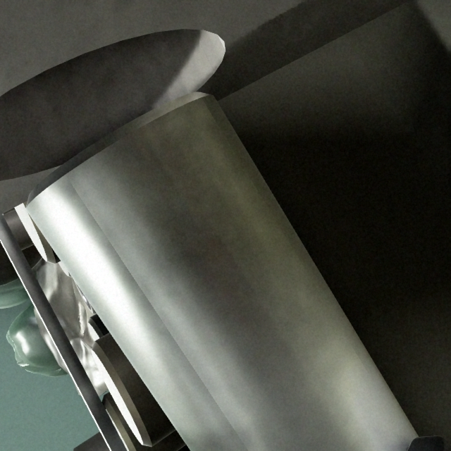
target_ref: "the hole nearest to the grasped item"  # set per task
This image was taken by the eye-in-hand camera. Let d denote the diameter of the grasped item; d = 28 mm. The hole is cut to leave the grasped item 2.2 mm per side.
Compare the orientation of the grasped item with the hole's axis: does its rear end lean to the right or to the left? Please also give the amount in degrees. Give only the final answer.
6° right

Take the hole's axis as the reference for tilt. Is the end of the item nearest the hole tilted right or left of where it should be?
left

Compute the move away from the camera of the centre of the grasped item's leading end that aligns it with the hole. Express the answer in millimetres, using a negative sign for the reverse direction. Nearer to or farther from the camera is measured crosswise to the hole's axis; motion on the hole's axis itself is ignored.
-10.0

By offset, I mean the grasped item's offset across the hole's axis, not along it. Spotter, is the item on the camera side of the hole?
No

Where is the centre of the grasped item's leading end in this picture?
(118, 145)

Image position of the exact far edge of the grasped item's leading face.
(121, 156)

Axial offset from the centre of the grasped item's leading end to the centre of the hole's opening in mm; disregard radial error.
1.9 mm

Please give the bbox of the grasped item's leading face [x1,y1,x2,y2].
[20, 86, 208, 202]

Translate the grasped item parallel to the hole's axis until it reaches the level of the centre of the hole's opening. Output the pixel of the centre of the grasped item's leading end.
(111, 132)

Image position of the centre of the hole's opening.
(94, 115)

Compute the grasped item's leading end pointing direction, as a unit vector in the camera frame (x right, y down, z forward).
[-0.52, -0.84, -0.13]

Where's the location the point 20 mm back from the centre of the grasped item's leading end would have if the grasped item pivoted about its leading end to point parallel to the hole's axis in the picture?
(187, 281)

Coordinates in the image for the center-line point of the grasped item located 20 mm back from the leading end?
(199, 272)

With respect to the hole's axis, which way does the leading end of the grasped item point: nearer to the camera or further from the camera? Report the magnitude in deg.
5° nearer

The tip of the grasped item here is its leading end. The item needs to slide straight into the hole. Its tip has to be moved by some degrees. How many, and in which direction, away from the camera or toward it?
5 degrees, away from the camera.
